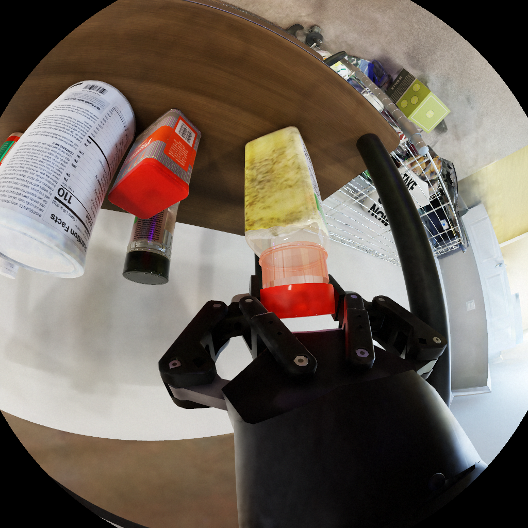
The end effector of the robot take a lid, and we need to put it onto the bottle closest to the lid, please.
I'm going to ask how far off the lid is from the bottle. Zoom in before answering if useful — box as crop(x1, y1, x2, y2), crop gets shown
crop(220, 200, 370, 350)
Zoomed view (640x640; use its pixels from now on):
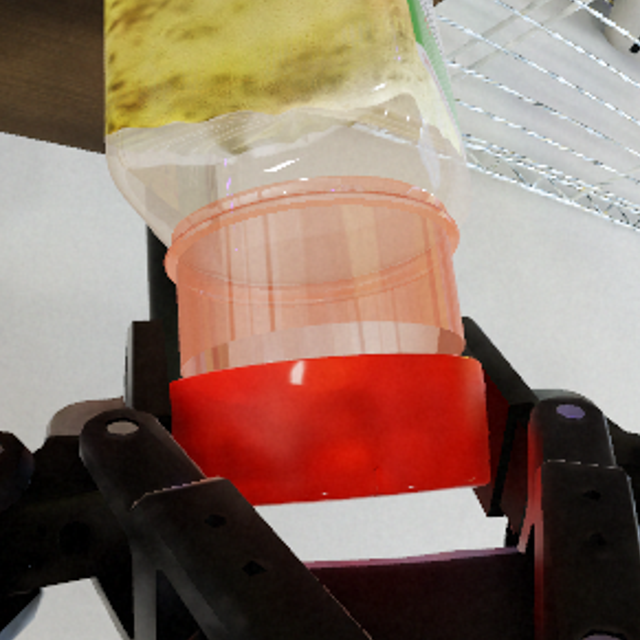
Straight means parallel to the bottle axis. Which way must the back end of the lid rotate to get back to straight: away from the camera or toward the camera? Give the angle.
Toward the camera, 5.0°
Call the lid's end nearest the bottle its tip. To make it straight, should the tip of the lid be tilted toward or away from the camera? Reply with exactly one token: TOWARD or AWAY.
AWAY
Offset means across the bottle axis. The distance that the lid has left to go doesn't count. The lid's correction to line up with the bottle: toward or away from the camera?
Toward
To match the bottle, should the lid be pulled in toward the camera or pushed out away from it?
Pulled in
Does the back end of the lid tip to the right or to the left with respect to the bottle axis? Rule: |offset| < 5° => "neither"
neither
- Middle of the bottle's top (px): (313, 262)
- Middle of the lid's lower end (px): (320, 382)
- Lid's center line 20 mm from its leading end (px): (328, 499)
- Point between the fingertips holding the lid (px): (300, 360)
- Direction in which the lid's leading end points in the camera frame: [-0.05, -0.96, 0.26]
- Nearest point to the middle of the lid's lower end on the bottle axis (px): (325, 379)
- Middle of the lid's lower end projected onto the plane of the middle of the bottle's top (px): (309, 267)
